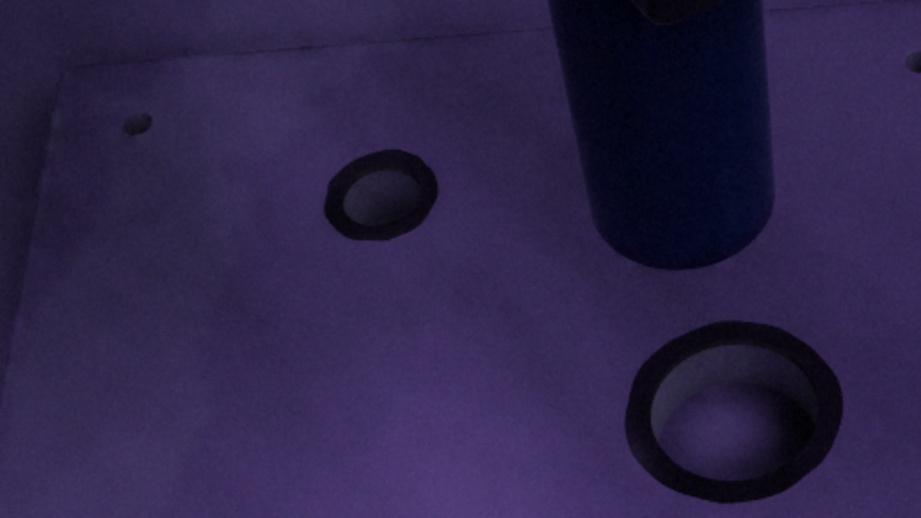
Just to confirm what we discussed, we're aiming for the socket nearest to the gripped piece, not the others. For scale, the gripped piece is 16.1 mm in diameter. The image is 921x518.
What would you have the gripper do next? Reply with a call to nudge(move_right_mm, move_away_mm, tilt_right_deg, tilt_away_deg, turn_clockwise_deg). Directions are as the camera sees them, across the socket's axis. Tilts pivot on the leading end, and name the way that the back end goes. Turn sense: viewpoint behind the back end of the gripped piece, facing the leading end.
nudge(2.6, -0.4, 0, 1, 0)
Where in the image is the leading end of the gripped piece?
[682, 198]
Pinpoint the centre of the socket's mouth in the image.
[734, 408]
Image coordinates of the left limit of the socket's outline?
[649, 417]
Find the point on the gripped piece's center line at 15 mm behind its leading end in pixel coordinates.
[666, 79]
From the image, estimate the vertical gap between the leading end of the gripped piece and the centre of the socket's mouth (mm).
33.1
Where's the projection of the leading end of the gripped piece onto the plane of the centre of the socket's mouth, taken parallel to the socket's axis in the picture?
[708, 408]
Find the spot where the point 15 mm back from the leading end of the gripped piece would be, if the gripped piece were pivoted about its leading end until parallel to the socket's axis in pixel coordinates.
[667, 77]
